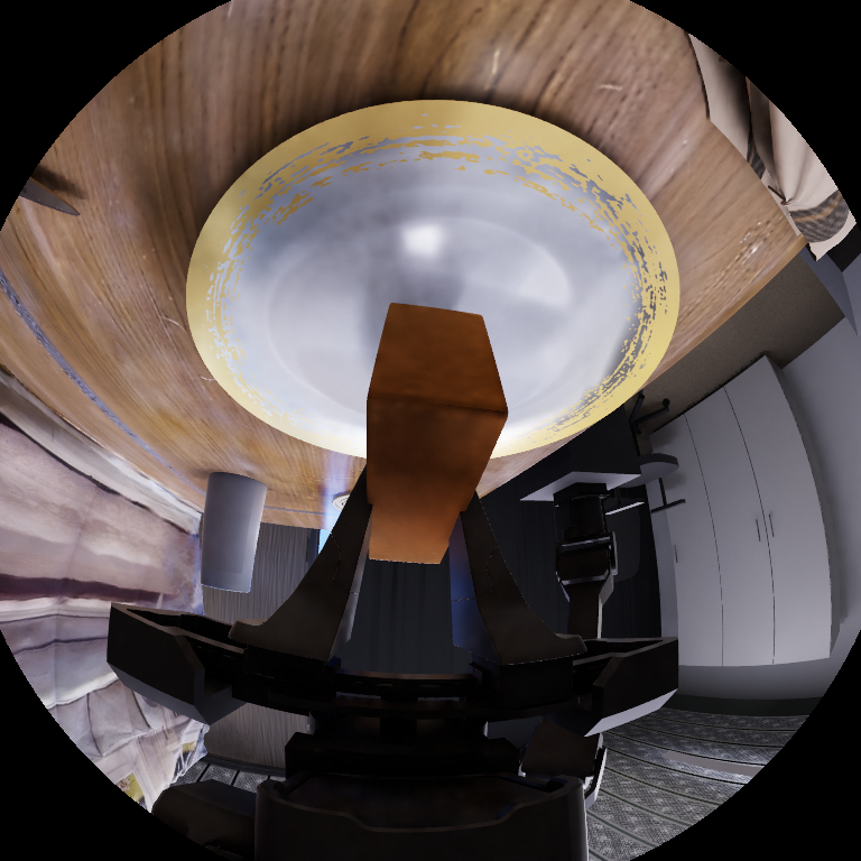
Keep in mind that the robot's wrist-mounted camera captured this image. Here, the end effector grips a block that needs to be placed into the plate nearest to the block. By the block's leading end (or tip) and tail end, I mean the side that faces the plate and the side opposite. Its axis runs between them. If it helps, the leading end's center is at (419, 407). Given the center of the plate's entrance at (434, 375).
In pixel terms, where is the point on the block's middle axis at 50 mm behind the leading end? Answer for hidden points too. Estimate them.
(416, 504)
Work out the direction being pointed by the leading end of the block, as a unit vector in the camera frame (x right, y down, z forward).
[0.00, -0.72, 0.69]
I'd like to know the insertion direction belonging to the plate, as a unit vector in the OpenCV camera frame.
[-0.01, -0.90, 0.44]
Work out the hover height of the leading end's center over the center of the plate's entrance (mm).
26 mm
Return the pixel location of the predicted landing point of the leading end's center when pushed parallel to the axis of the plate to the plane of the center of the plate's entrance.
(419, 361)
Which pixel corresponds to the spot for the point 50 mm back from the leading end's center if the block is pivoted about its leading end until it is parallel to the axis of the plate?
(419, 518)
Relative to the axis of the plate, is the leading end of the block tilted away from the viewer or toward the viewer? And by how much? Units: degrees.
away, 18°
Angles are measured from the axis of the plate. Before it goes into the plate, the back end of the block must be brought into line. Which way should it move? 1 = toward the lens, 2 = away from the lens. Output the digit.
2
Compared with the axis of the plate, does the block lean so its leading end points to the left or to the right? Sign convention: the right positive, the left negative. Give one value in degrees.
1
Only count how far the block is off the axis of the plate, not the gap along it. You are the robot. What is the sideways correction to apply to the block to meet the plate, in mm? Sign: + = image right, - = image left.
+7 mm
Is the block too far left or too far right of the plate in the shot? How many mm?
Left, 7 mm
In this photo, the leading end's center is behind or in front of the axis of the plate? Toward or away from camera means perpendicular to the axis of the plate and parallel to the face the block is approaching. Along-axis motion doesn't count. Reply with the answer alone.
in front
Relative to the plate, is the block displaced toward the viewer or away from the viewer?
Toward the viewer
